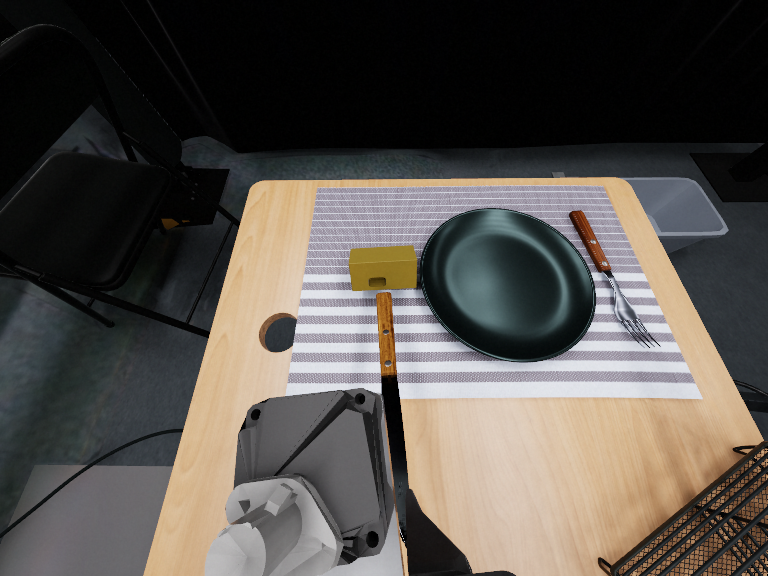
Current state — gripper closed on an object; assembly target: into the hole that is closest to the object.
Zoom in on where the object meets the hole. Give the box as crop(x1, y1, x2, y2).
crop(310, 260, 410, 360)
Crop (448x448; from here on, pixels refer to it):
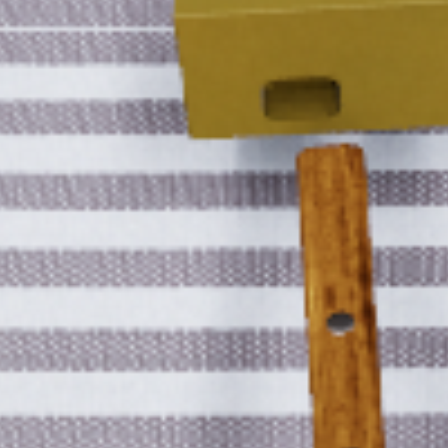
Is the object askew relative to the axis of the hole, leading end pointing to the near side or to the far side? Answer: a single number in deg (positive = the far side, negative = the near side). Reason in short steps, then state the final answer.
If it were straight, the object would be seen about 36° from end-on
It's seen about 43° from end-on
Its back end leans 43 - 36 = 7° to the far side, so its leading end points to the near side
Answer: -7
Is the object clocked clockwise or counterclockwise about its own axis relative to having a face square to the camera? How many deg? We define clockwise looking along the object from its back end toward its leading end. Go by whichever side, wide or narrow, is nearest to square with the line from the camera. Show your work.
Across its leading end, its midline runs from [301, 156] to [358, 150]
Square to the camera, that would run from [301, 155] to [359, 151]
So it's rolled about 2° counterclockwise
Answer: counterclockwise, 2°
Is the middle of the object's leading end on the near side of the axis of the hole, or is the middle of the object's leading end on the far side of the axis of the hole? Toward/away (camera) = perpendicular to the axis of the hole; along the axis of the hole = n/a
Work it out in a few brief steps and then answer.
Leading end at [330, 153], hole at [301, 99]
Gap along the axis ≈ 11.5 mm
Pushed straight in, it lands at [328, 127]
Its miss has a component of 28.5 px to the far side
Scale that way ≈ 3.31 px/mm
Offset = 28.5 / 3.31 = 8.6 mm
Answer: far side
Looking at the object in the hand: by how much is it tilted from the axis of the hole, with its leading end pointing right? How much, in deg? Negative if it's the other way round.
-1
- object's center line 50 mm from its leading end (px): [341, 312]
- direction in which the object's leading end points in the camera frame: [-0.05, -0.66, 0.75]
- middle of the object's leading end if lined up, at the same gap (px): [301, 125]
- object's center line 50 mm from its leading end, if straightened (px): [337, 292]
